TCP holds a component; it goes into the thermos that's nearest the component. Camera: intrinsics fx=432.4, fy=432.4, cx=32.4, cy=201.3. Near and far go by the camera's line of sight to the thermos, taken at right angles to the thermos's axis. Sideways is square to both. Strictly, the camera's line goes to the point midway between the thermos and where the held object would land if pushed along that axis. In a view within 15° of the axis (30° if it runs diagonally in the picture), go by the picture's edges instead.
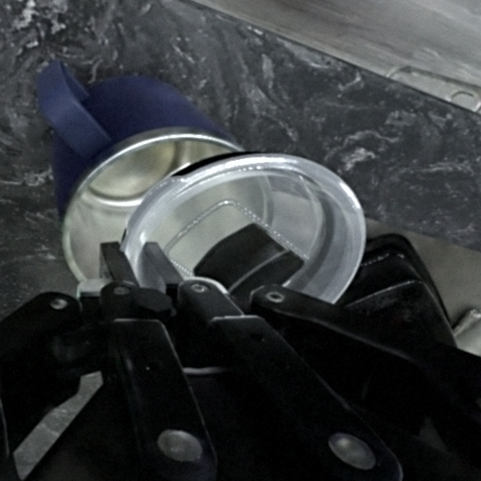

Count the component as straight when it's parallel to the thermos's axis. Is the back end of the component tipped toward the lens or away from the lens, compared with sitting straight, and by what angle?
Toward the lens, 2°

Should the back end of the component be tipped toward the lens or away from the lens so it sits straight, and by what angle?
Away from the lens, 2°

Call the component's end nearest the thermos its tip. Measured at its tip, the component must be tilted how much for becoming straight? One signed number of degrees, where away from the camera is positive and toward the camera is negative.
-2°

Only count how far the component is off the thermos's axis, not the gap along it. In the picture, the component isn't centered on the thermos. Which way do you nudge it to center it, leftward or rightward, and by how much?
Leftward, 16.0 mm

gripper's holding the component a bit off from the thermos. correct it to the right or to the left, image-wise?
to the left

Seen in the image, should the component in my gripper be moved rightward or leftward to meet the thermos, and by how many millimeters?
Leftward, 16.0 mm
